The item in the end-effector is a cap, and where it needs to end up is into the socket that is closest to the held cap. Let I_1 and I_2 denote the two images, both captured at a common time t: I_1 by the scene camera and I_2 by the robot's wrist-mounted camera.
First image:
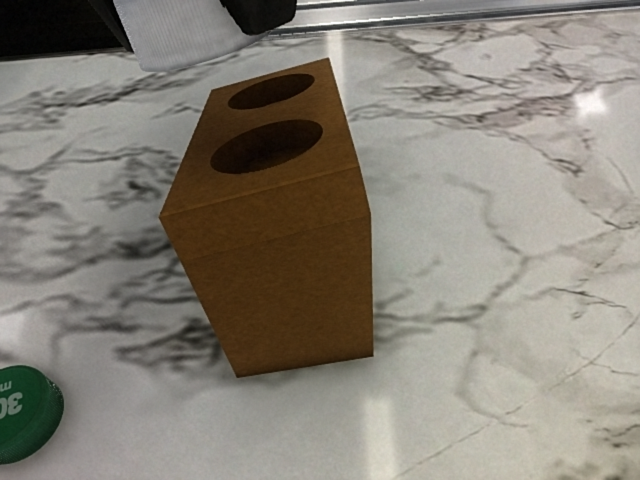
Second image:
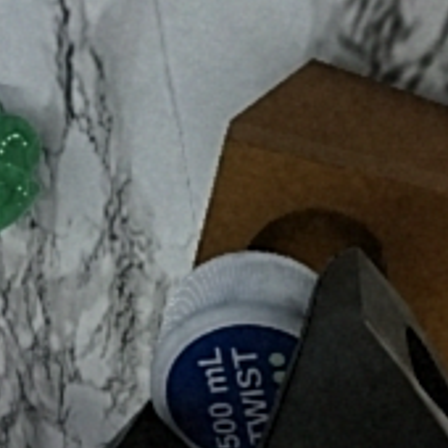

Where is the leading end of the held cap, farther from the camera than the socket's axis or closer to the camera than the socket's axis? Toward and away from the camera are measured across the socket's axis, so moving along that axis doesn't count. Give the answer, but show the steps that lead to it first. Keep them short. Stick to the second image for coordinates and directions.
The second image: leading end at (254, 331), socket at (313, 276)
The first image: leading end at (207, 47), socket at (266, 144)
Let g be the gap along the axis, d the offset away from the second image's camera, and s the offset to the right in the second image
s ≈ -11.6 mm
In the second image it looks 8.3 mm out along the axis: 0.5 g + 0.86 d + 0.08 s = 8.3
In the first image it looks 24.1 mm out along the axis: 0.94 g + 0.05 d + 0.35 s = 24.1
Solving: g = 30.3 mm, d = -6.9 mm
Final answer: Closer
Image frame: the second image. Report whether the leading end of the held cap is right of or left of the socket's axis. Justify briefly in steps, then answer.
Leading end at (254, 331), socket at (313, 276)
Gap along the axis ≈ 30.4 mm
Pushed straight in, it lands at (259, 247)
Its miss has a component of 53.5 px left
Scale that way ≈ 4.6 px/mm
Offset = 53.5 / 4.6 = 11.6 mm
Final answer: Left
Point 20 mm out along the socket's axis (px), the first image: (242, 73)
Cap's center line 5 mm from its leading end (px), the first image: (199, 24)
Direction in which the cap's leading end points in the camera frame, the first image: [0.24, 0.81, 0.53]
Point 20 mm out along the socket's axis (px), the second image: (320, 330)
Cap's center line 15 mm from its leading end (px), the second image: (250, 395)
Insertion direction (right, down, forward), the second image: [0.07, -0.32, 0.94]
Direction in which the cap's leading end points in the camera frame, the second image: [0.06, -0.33, 0.94]
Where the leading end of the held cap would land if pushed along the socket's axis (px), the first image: (251, 168)
